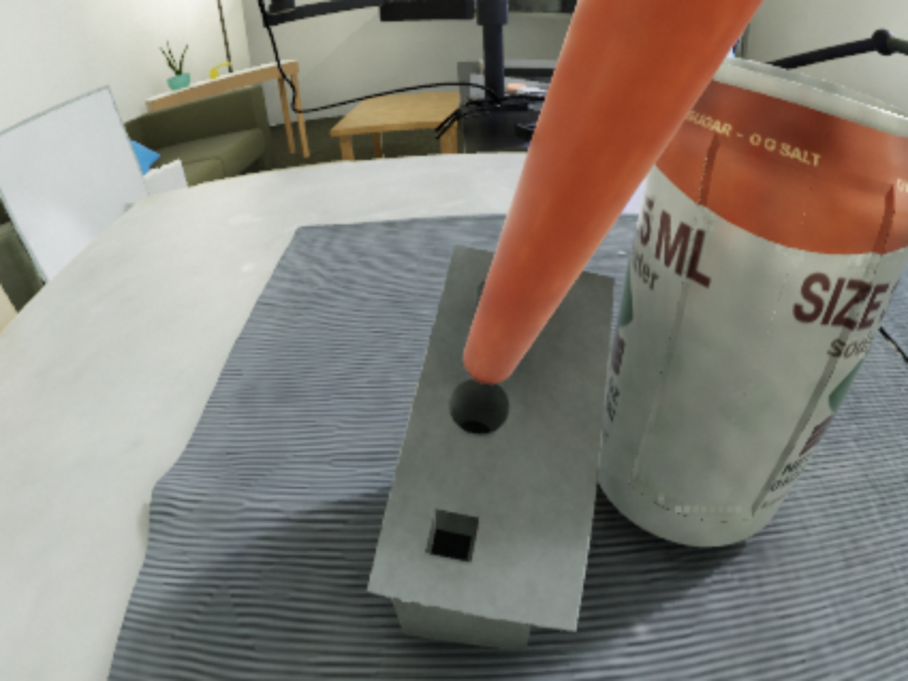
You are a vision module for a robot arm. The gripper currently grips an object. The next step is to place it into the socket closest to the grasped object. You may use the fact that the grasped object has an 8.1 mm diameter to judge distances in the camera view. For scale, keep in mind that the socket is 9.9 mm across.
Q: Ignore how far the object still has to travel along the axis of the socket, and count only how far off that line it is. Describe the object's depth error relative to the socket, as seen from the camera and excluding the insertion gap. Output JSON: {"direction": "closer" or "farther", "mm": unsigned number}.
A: {"direction": "farther", "mm": 4.4}
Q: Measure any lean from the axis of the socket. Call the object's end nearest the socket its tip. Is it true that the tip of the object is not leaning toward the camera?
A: Yes
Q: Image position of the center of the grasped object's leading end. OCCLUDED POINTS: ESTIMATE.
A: [488, 359]
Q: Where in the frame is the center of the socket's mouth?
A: [479, 405]
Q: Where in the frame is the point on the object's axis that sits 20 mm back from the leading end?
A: [513, 309]
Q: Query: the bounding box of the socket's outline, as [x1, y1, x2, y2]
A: [449, 378, 509, 434]
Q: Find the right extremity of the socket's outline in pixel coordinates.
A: [509, 411]
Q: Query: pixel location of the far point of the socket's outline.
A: [484, 378]
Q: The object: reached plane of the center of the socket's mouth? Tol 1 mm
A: No
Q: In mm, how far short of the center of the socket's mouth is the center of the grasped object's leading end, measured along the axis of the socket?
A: 7.9 mm
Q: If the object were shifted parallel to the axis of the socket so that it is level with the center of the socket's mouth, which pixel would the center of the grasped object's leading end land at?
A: [484, 381]
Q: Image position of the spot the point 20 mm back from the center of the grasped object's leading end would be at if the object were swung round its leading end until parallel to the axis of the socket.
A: [503, 282]
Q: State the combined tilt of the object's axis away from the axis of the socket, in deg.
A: 10.7
